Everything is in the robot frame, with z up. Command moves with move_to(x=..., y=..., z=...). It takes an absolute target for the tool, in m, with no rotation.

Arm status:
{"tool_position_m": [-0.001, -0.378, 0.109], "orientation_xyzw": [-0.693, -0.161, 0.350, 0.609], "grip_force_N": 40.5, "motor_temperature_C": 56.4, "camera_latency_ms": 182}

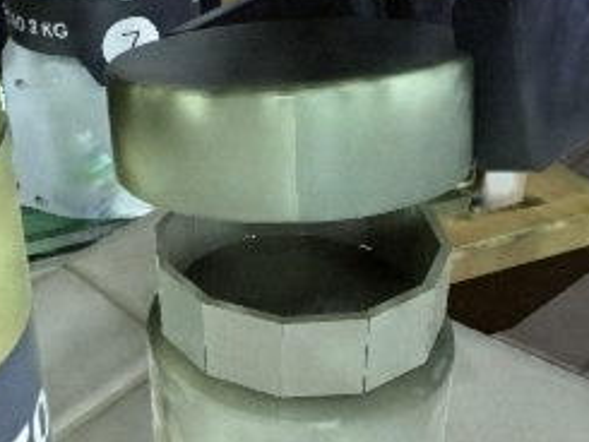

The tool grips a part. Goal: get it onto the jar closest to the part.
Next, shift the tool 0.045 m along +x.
move_to(x=0.044, y=-0.378, z=0.109)
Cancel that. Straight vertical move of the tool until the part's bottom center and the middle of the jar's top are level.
move_to(x=-0.001, y=-0.378, z=0.097)
